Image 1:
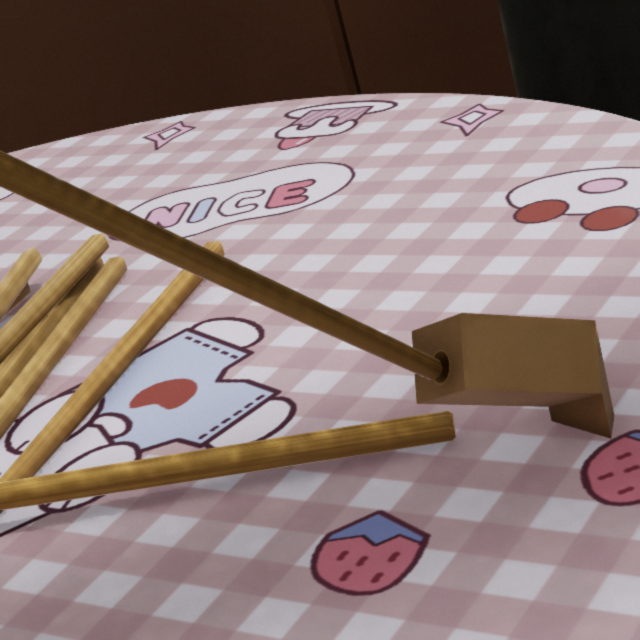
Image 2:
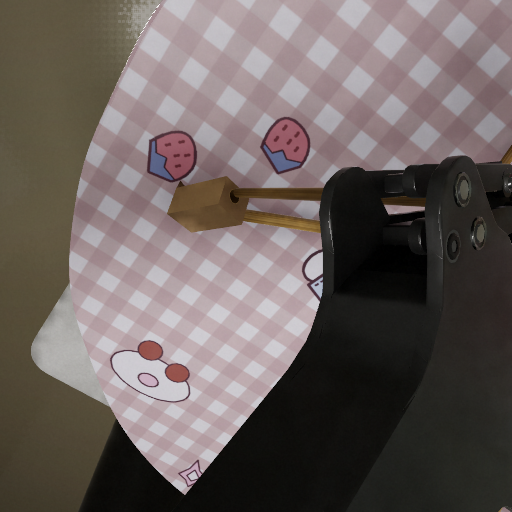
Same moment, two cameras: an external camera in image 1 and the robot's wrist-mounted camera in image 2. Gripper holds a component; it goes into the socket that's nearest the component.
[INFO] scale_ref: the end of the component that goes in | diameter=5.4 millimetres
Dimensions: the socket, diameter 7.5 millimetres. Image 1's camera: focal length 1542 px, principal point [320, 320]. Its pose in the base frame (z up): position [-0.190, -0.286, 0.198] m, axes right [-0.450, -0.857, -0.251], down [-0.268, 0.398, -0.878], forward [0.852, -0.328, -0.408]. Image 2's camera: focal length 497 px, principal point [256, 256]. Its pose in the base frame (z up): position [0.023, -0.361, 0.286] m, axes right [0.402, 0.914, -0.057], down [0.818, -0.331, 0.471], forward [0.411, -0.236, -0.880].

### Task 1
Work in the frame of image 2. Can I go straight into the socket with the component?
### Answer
Not yet. Tilt the component's rear end 7° toward the top of the picture and 18° further from the camera, pivoting on its leading end. Move the component 1.8 mm toward the bottom of the picture. Then guide it straight in.
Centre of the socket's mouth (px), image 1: [440, 367]
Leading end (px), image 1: [437, 371]
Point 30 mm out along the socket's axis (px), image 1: [328, 363]
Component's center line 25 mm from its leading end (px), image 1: [355, 333]
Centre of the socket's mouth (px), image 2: [234, 196]
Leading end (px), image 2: [236, 192]
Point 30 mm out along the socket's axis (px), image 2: [279, 187]
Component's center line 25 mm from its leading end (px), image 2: [264, 193]
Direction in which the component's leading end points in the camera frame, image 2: [-0.59, -0.11, 0.80]
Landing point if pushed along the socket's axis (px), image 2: [233, 193]
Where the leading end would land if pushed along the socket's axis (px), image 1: [444, 371]
